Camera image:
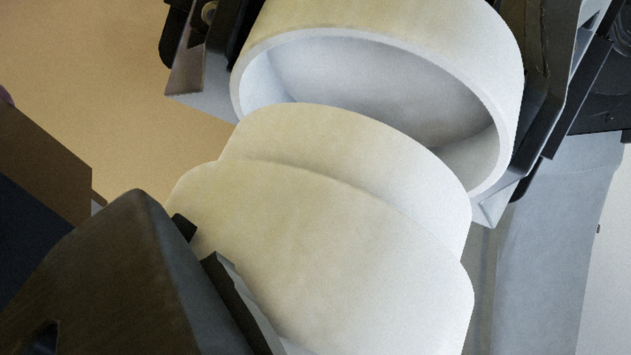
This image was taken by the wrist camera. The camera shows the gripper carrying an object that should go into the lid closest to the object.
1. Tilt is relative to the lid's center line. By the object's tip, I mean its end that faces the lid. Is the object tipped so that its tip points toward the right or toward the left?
Its tip points toward the right.
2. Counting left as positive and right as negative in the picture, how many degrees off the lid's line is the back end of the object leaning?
4.0°
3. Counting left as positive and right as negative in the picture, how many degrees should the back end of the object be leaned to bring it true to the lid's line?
-4.0°
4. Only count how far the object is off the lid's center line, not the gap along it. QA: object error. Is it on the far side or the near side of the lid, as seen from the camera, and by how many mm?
Far side, 2.6 mm
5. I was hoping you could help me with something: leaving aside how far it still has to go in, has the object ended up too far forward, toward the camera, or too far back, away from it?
back
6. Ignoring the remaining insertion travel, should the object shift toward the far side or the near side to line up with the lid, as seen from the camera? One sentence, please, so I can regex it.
It should shift toward the near side.
